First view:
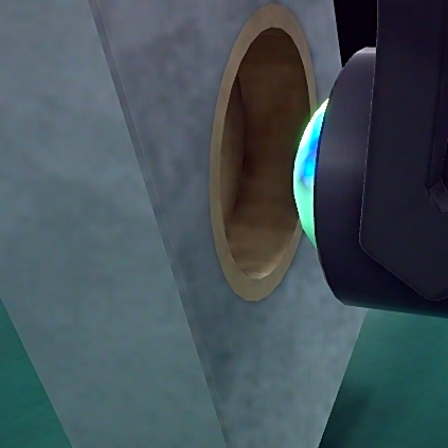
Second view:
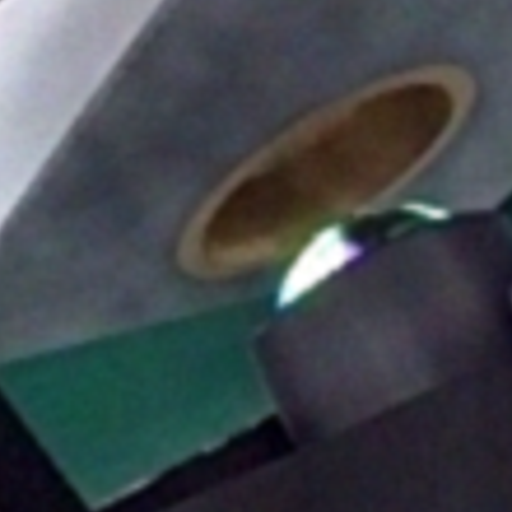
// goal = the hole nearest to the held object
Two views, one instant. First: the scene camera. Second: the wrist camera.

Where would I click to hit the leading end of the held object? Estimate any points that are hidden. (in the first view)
(303, 173)
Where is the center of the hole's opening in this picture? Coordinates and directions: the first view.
(270, 154)
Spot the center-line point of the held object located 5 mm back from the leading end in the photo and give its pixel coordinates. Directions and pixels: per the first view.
(330, 175)
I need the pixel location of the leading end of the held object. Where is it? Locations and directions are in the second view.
(346, 228)
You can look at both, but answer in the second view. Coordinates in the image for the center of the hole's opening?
(330, 178)
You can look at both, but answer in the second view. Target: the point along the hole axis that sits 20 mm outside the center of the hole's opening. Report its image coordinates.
(400, 286)
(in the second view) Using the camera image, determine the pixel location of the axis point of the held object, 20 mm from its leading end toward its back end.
(408, 341)
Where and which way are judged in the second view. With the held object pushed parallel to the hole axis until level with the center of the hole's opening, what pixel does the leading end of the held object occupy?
(321, 190)
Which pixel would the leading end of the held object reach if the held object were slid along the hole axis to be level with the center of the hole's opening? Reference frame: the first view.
(265, 170)
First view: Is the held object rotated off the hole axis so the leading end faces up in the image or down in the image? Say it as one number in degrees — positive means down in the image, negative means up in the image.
1
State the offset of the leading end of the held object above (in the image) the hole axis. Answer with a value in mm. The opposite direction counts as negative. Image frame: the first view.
-2.9
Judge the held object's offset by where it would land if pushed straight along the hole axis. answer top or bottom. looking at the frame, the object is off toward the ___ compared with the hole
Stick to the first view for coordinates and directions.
bottom
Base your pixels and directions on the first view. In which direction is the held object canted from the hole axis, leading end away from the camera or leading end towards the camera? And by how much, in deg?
Away, 4 degrees
